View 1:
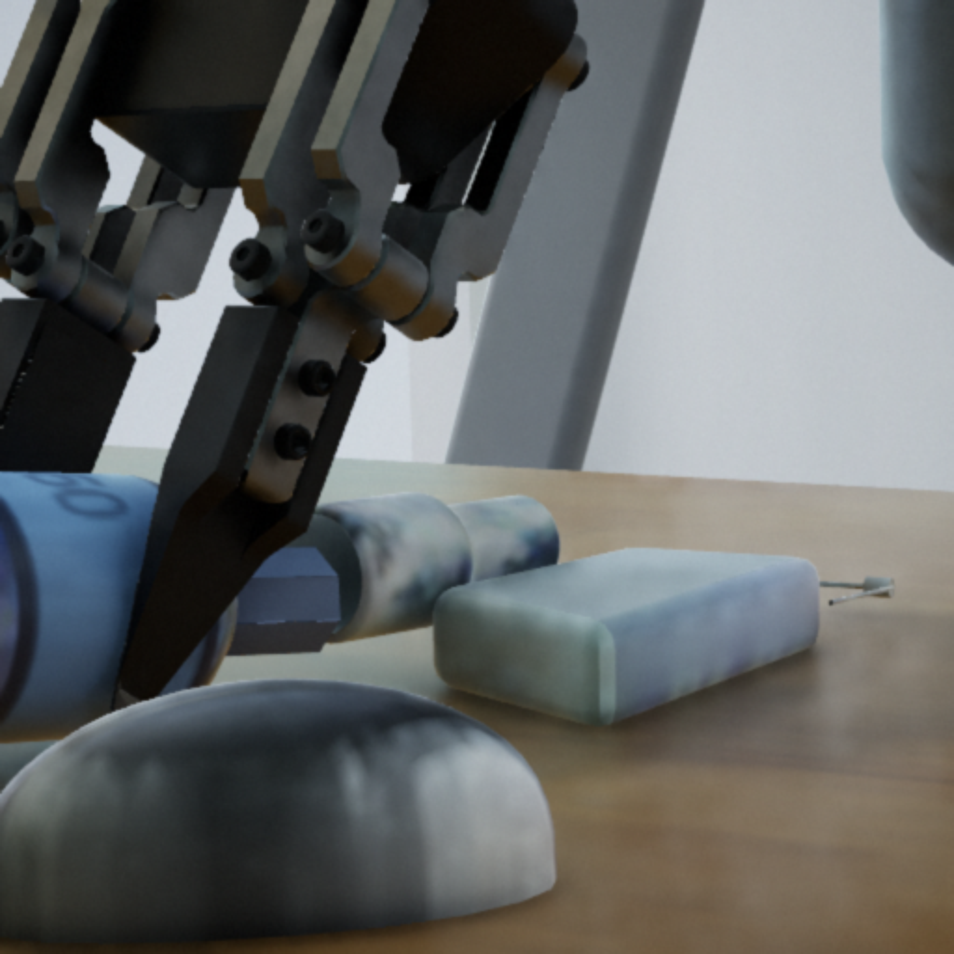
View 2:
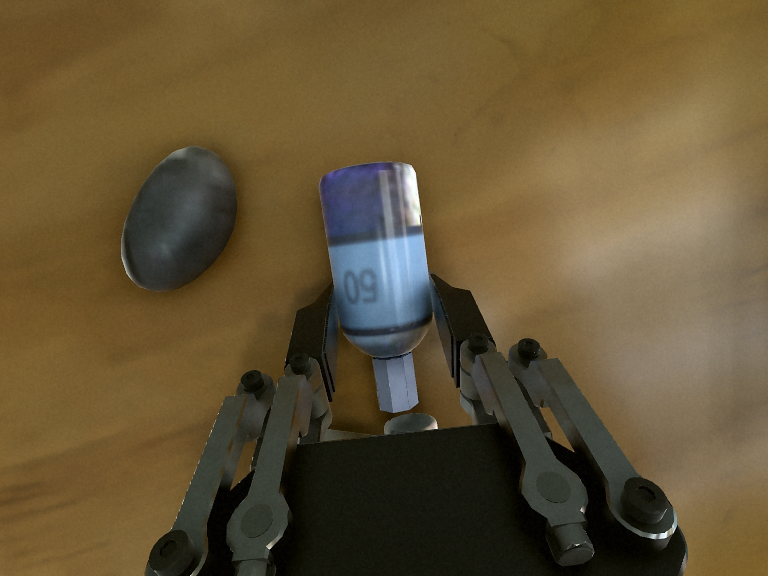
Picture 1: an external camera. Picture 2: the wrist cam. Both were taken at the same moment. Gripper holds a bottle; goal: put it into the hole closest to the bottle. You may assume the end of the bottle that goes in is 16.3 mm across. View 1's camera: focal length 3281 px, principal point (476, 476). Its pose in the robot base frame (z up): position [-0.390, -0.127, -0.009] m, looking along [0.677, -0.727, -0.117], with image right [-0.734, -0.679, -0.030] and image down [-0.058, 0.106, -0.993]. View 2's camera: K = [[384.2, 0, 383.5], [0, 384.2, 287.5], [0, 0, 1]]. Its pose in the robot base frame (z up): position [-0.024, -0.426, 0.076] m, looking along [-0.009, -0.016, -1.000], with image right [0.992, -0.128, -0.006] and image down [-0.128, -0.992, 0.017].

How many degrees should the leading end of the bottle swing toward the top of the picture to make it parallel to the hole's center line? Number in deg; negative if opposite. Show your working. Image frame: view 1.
Leading end at (302, 600)
50 mm back along its center line: (55, 606)
If it were straight, that would be at (53, 641)
The difference has a component of 34.3 px toward the top of the picture
At about 6.93 px/mm, that's 34.3 / 6.93 = 4.9 mm
Its rear end leans asin(4.9 / 50) = 6° that way, so its leading end points toward the bottom of the picture
Answer: +6

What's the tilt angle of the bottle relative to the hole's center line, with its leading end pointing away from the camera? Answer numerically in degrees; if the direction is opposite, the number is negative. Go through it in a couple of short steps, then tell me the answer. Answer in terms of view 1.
If it were straight, the bottle would be seen about 47° from end-on
It's seen about 45° from end-on
Its rear end leans 47 - 45 = 2° nearer to the camera, so its leading end points further from the camera
Answer: +2

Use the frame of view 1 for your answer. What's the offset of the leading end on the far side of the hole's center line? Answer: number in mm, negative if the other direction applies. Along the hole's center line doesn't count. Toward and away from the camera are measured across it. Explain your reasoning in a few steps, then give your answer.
View 1: leading end at (302, 600), hole at (319, 575)
View 2: leading end at (398, 403), hole at (409, 422)
Let g be the gap along the axis, d the offset away from view 1's camera, and s the offset downward in view 1
s ≈ 3.5 mm
In view 1 it looks 3.2 mm out along the axis: 0.72 g + 0.69 d = 3.2
In view 2 it looks -3.9 mm across the axis (right is positive): 0.98 d - 0.2 s = -3.9
Solving: g = 7.6 mm, d = -3.3 mm
Answer: -3.3
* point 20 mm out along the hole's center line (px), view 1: (226, 589)
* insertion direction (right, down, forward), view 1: [0.68, -0.09, 0.73]
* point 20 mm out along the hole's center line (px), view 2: (403, 375)
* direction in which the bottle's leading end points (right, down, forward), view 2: [0.14, 0.98, 0.13]
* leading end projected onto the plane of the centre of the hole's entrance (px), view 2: (400, 420)
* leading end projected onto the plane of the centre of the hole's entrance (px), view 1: (336, 594)

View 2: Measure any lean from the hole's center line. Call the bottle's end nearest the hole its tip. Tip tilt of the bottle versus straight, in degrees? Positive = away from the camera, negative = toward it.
+6°

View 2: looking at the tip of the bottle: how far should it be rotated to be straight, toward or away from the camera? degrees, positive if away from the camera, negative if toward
-6°
